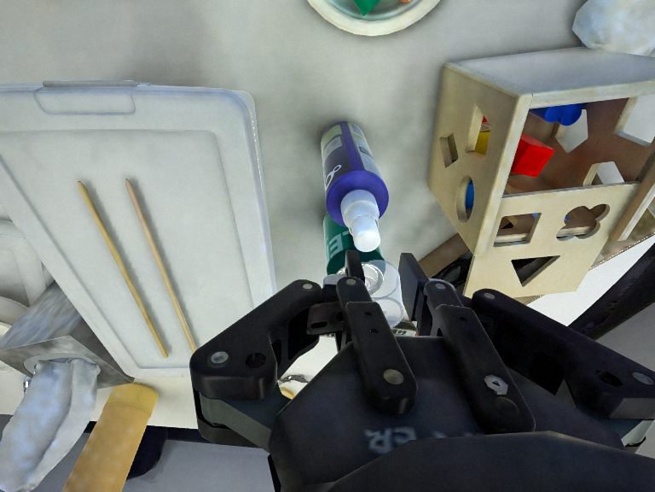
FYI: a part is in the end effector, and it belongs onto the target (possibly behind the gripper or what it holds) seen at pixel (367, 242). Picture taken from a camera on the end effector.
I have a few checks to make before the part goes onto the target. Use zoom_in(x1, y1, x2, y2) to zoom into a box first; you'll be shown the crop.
zoom_in(280, 190, 430, 340)
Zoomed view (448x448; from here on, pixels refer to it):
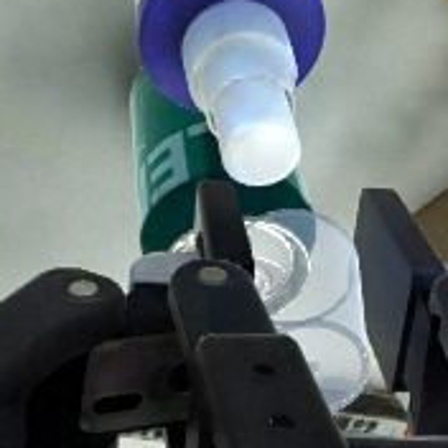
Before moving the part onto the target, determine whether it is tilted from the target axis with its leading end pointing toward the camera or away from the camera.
Away
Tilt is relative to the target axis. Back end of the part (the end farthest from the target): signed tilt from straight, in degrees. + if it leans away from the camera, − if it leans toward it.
-15°
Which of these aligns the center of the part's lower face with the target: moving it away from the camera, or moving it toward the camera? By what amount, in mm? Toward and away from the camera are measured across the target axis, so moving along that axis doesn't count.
Toward, 0.4 mm
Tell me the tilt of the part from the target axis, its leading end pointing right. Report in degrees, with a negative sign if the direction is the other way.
1
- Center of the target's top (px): (262, 156)
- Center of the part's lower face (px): (289, 268)
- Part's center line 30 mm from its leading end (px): (309, 364)
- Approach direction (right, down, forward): [-0.05, -0.62, 0.78]
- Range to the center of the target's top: 20.0 cm
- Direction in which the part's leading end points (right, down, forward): [0.04, -0.42, 0.91]
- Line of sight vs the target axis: 39 degrees
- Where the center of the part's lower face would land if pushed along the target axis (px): (262, 158)
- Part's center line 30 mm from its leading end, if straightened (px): (322, 396)
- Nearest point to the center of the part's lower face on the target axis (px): (290, 266)
